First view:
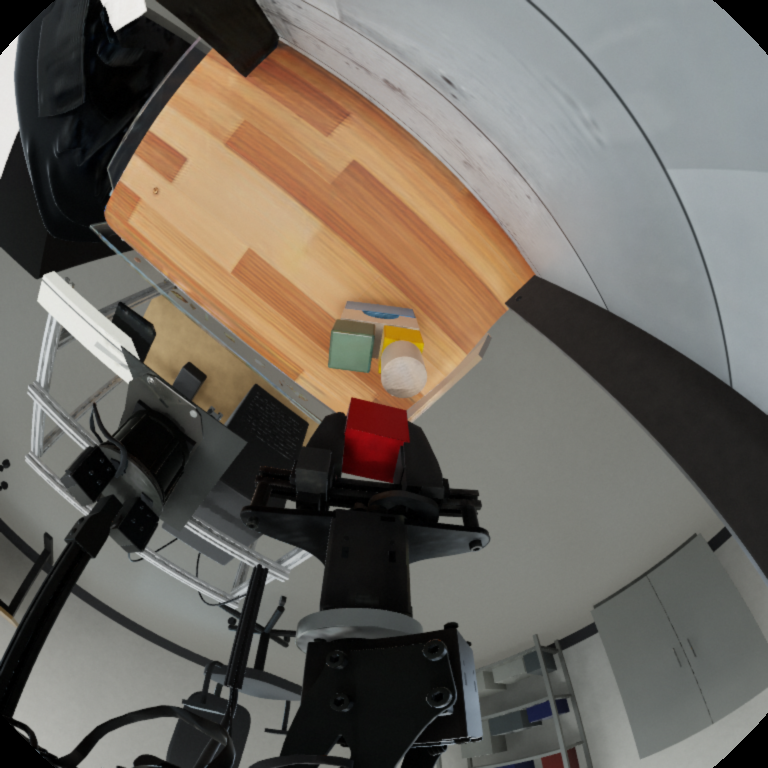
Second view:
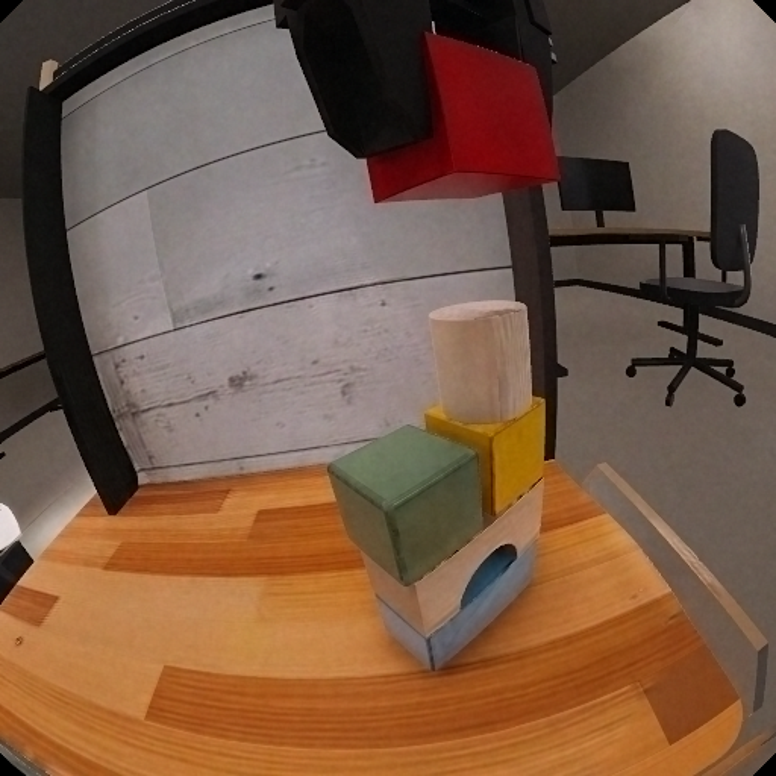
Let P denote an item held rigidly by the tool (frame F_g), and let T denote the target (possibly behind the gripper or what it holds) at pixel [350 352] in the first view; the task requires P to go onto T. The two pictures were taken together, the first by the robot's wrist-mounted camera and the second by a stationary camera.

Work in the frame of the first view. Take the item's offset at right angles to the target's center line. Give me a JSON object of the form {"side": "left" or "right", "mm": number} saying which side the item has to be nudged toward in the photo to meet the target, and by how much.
{"side": "left", "mm": 18.3}
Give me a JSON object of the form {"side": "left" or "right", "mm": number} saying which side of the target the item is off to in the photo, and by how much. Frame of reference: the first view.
{"side": "right", "mm": 18.3}
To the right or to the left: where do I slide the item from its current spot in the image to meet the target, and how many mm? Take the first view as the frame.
To the left, 18.3 mm
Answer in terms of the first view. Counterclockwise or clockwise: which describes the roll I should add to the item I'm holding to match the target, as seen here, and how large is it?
Counterclockwise, 7°.
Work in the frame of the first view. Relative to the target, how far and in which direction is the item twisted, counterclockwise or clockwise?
It's twisted 7° clockwise.
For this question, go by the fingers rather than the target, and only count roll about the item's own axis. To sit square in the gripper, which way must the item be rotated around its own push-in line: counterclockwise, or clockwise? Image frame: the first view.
It must be rotated counterclockwise, by 7 degrees.
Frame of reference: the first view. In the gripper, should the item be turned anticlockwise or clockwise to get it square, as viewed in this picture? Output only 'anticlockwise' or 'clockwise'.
anticlockwise
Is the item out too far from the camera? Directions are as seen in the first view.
Yes
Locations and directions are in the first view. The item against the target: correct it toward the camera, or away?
toward the camera
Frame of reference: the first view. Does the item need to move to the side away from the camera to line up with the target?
No
